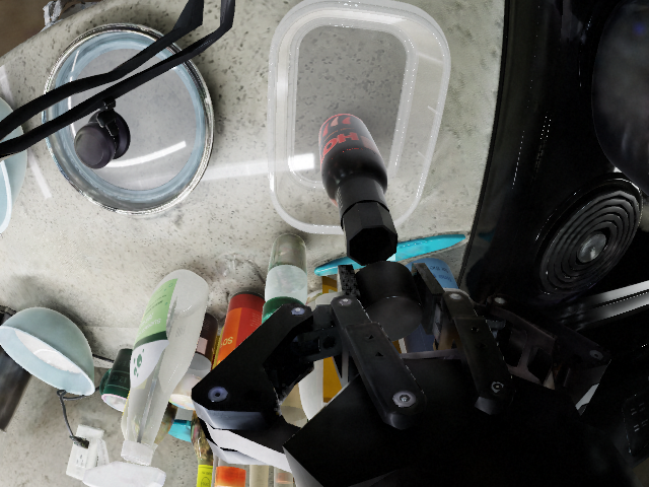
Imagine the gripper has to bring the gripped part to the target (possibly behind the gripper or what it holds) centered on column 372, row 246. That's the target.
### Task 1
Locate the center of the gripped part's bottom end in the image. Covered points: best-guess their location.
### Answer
(381, 286)
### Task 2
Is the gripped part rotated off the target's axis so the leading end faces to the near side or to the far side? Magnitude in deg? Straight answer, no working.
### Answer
5.9° to the far side
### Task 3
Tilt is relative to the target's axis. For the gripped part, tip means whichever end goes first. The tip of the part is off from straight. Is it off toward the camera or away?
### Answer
away
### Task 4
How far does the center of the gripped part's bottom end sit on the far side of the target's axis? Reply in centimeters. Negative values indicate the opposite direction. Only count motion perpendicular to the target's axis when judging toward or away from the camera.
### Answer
+1.56
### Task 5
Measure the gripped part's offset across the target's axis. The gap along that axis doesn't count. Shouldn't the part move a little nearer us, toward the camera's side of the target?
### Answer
Yes
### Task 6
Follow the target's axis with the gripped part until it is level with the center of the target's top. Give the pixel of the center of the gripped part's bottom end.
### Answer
(376, 267)
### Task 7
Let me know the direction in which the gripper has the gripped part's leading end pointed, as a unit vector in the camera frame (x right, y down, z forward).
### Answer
[-0.03, -0.55, 0.83]
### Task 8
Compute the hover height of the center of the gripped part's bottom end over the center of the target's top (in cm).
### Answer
1.47
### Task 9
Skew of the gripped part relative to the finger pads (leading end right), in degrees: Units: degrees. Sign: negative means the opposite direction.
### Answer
-0.2
